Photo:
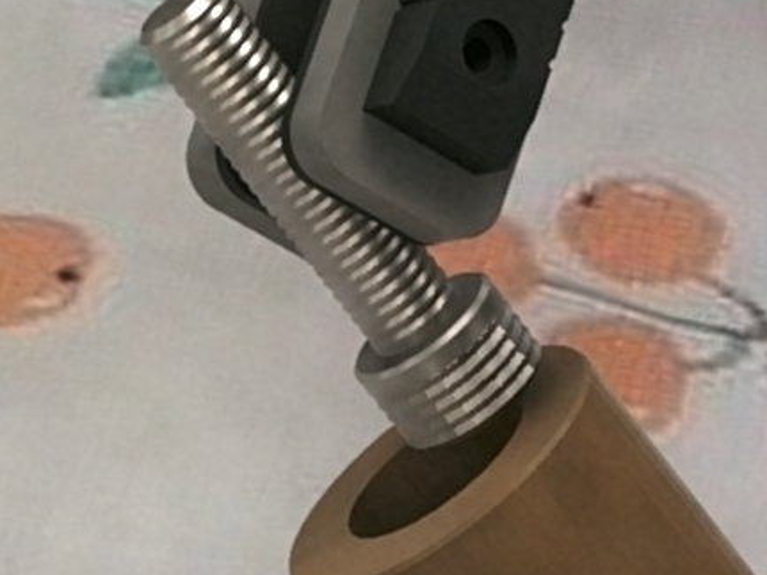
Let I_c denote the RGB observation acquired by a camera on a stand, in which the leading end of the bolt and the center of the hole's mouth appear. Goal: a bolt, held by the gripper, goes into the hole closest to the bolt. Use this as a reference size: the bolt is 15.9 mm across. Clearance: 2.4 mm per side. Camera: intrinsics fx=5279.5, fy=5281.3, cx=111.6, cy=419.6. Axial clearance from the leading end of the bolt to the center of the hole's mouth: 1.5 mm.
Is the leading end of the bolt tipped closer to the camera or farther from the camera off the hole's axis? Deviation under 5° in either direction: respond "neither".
neither
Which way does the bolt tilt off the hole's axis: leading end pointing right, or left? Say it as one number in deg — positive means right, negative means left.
-1
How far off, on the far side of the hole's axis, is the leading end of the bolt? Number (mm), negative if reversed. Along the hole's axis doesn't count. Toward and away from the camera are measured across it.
2.8
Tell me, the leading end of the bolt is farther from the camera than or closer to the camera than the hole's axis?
Farther
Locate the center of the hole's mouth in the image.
(435, 465)
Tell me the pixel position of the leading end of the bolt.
(478, 400)
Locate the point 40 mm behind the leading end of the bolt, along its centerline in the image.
(234, 83)
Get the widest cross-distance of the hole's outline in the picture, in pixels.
217 px
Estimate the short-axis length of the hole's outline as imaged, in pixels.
72 px
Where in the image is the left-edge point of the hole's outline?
(349, 532)
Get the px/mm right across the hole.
10.4
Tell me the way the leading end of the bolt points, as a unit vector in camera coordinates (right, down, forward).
[0.59, 0.74, 0.30]
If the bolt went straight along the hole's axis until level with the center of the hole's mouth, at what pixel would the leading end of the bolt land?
(487, 412)
